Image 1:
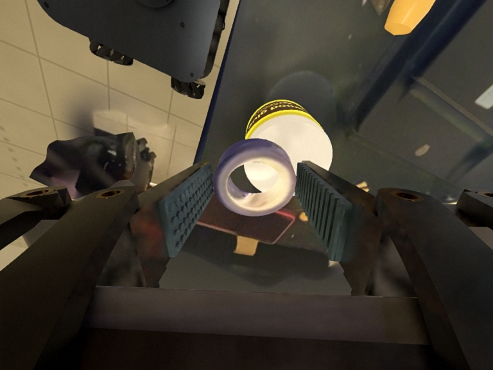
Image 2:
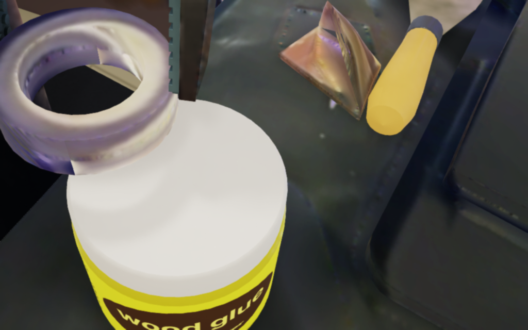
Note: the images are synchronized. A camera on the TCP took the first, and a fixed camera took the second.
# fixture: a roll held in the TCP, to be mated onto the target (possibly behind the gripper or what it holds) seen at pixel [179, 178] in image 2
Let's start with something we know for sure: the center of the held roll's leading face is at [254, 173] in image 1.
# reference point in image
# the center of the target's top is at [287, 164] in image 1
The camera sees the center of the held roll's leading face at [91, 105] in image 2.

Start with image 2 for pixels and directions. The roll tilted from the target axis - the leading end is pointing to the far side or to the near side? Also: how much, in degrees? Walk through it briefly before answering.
Leading end at [91, 105]
10 mm back along its center line: [86, 84]
If it were straight, that would be at [86, 84]
The difference has a component of 0.1 px to the far side
At about 2.44 px/mm, that's 0.1 / 2.44 = 0.0 mm
Its back end leans asin(0.0 / 10) = 0° that way
So: 0°
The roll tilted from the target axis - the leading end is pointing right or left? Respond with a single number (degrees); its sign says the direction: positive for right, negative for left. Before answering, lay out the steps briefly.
Leading end at [91, 105]
10 mm back along its center line: [86, 84]
If it were straight, that would be at [86, 84]
The difference has a component of 0.4 px right
At about 3.43 px/mm, that's 0.4 / 3.43 = 0.1 mm
Its back end leans asin(0.1 / 10) = 1° that way, so its leading end points left
So: -1
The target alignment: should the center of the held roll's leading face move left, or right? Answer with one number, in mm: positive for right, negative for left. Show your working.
Leading end at [91, 105], target at [179, 178]
Gap along the axis ≈ 25.3 mm
Pushed straight on, it lands at [102, 153]
Its miss has a component of 71.7 px left
Scale that way ≈ 2.94 px/mm
Offset = 71.7 / 2.94 = 24.4 mm
So: 24.4
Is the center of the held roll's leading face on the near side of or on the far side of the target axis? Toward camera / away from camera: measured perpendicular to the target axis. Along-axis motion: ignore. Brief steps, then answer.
Image 2: leading end at [91, 105], target at [179, 178]
Image 1: leading end at [254, 173], target at [287, 164]
Let g be the gap along the axis, d the offset away from image 2's camera, and s the offset to the right in image 2
s ≈ -24.4 mm
In image 2 it looks 24.6 mm out along the axis: 0.56 g + 0.83 d + 0.09 s = 24.6
In image 1 it looks -0.7 mm out along the axis: 0.51 g - 0.86 d + 0.01 s = -0.7
Solving: g = 25.0 mm, d = 15.4 mm
So: far side
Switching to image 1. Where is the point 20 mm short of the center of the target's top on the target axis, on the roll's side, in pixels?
[291, 176]
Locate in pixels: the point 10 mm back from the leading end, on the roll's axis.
[254, 181]
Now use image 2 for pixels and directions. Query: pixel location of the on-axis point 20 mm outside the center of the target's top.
[176, 143]
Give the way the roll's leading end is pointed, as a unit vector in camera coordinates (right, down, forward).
[-0.09, 0.58, 0.81]
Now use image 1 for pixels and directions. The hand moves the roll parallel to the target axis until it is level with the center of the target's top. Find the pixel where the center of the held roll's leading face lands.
[254, 157]
